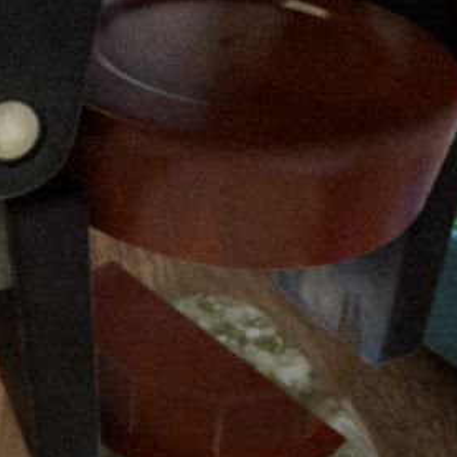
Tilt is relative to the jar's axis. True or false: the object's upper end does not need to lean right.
true
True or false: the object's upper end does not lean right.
false
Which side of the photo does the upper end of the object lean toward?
The right.
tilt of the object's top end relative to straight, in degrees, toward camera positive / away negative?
+5°
